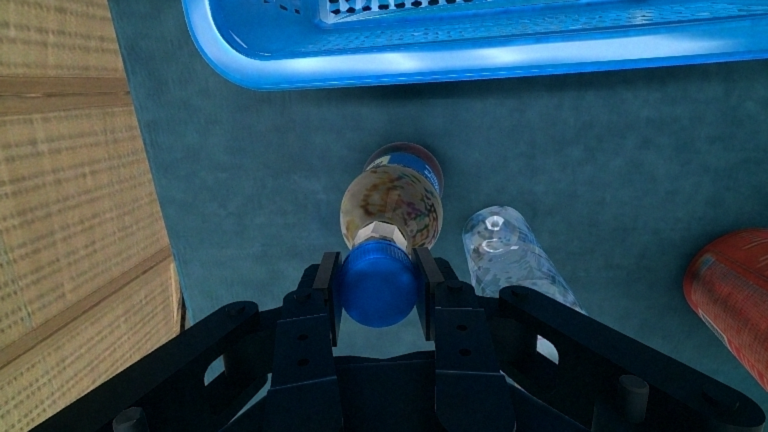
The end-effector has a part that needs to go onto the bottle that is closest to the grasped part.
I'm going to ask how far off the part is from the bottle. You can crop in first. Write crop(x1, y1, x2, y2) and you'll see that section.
crop(330, 220, 440, 330)
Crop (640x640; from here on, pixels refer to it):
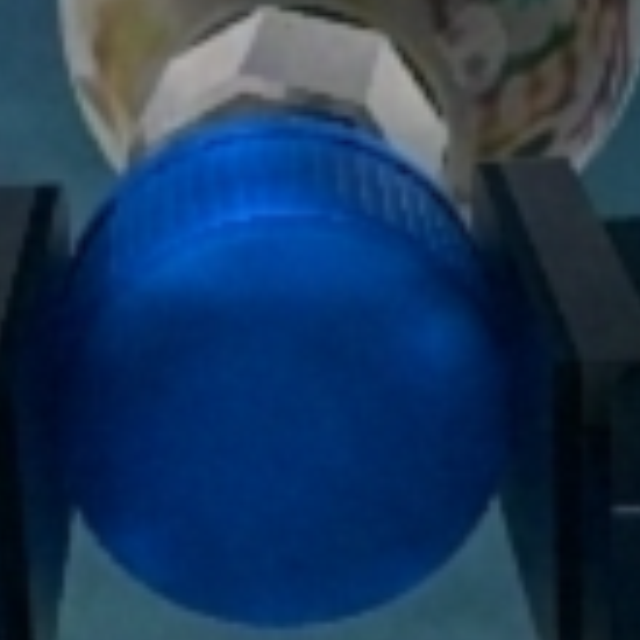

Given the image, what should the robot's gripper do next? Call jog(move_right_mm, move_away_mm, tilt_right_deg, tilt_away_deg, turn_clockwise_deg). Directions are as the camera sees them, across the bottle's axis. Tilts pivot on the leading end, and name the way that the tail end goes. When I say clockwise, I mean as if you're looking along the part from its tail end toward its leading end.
jog(-2.6, -1.1, -9, 8, 0)
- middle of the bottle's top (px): (269,225)
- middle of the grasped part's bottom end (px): (275,318)
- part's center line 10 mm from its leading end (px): (281,377)
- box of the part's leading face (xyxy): [61, 114, 487, 513]
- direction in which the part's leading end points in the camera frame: [-0.06, -0.24, 0.97]
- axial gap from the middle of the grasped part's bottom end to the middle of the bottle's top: 11 mm
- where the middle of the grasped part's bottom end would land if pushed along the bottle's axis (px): (297,248)
